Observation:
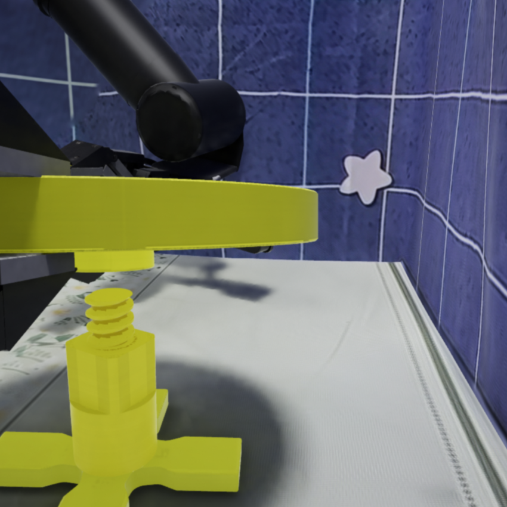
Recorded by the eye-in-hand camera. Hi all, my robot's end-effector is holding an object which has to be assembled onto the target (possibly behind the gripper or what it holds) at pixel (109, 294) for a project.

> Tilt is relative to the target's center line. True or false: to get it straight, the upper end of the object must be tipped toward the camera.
True
